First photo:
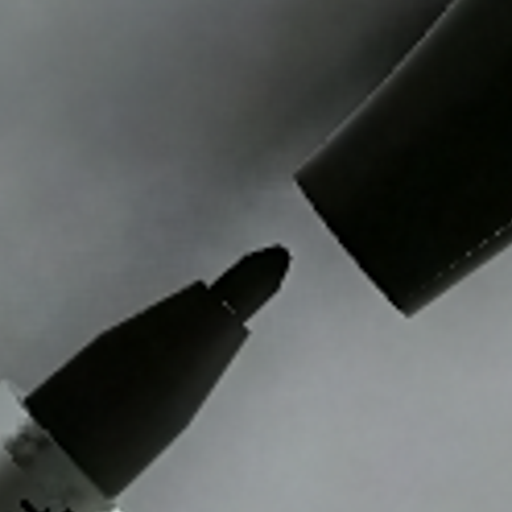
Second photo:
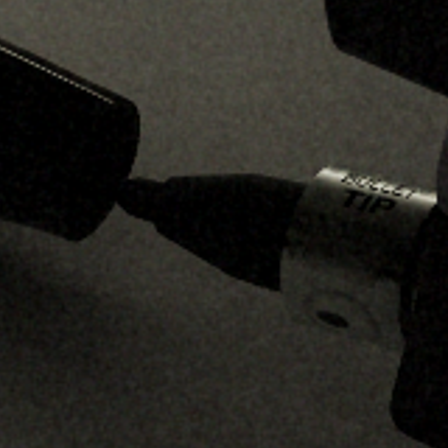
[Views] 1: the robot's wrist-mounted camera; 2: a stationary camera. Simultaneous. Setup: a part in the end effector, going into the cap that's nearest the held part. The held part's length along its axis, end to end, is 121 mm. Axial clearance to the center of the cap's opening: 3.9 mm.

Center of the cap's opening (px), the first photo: [351, 244]
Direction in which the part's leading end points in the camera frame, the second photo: [-0.85, -0.18, 0.49]
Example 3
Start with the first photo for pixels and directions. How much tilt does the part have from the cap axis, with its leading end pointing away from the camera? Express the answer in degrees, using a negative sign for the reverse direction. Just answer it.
10.9
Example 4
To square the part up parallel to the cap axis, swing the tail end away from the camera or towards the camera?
Away
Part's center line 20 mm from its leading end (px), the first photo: [104, 417]
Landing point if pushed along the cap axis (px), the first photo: [325, 218]
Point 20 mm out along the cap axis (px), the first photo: [166, 393]
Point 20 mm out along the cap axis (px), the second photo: [272, 245]
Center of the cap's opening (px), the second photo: [100, 170]
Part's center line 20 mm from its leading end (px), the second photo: [287, 235]
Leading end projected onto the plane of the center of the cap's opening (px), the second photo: [78, 175]
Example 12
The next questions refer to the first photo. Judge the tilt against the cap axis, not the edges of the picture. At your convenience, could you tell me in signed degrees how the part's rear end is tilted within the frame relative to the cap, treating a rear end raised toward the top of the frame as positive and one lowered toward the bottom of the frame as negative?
-3.8°
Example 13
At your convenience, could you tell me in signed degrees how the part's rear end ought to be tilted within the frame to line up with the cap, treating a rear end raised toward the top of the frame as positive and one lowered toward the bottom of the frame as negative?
+3.8°
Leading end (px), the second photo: [112, 190]
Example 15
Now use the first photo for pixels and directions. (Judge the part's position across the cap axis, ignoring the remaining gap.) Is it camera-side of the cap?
Yes.
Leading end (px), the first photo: [287, 249]
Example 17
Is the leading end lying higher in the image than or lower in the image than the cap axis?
Higher
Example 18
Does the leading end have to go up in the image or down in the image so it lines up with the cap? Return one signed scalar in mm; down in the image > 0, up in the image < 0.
3.0
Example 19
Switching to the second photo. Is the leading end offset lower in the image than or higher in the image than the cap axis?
Lower
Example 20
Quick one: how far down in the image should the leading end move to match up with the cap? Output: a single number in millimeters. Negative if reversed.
-1.3
